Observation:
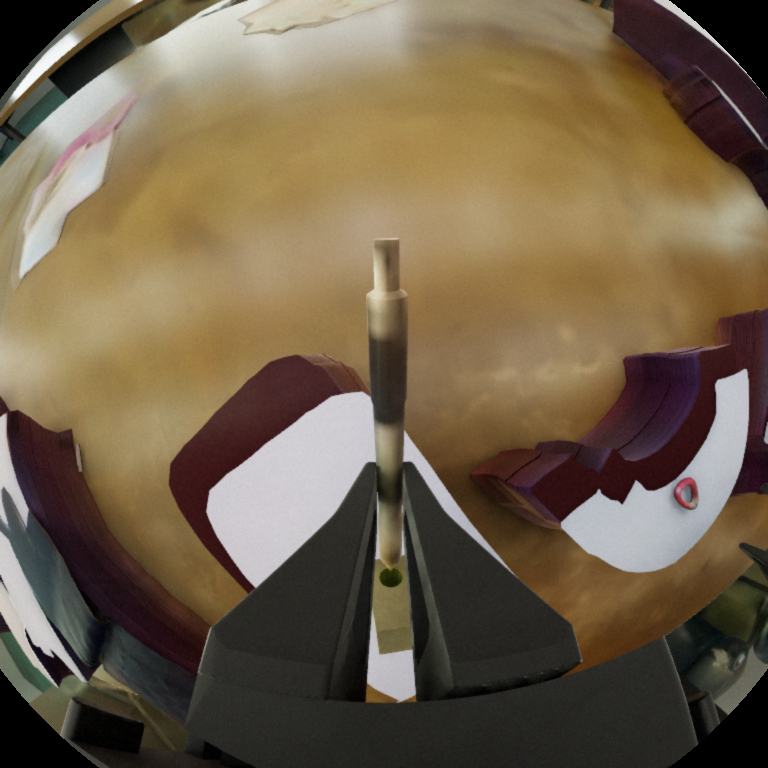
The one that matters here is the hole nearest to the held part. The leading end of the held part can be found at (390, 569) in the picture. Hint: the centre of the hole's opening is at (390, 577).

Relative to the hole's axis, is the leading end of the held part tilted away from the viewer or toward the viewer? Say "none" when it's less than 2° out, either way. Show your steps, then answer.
Leading end at (390, 569)
50 mm back along its center line: (390, 505)
If it were straight, that would be at (390, 503)
The difference has a component of 2.2 px toward the viewer
At about 2.05 px/mm, that's 2.2 / 2.05 = 1.1 mm
Its tail end leans asin(1.1 / 50) = 1° that way, so its leading end points away from the viewer
Answer: none
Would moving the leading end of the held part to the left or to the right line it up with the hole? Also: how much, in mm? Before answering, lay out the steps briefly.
Leading end at (390, 569), hole at (390, 577)
Gap along the axis ≈ 0.7 mm
Pushed straight in, it lands at (390, 570)
Its miss has a component of 0.2 px to the left
Scale that way ≈ 2.13 px/mm
Offset = 0.2 / 2.13 = 0.1 mm
Answer: 0.1 mm right
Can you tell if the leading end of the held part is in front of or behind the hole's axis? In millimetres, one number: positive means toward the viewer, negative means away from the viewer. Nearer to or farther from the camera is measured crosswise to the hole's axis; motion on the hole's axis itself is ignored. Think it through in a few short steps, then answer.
Leading end at (390, 569), hole at (390, 577)
Gap along the axis ≈ 0.7 mm
Pushed straight in, it lands at (390, 570)
Its miss has a component of 6.9 px away from the viewer
Scale that way ≈ 1.77 px/mm
Offset = 6.9 / 1.77 = 3.9 mm
Answer: -3.9
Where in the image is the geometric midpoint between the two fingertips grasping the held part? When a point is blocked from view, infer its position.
(389, 475)
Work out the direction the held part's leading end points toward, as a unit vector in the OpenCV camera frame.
[0.02, 0.87, 0.49]
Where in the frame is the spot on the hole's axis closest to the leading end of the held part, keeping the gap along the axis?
(390, 576)
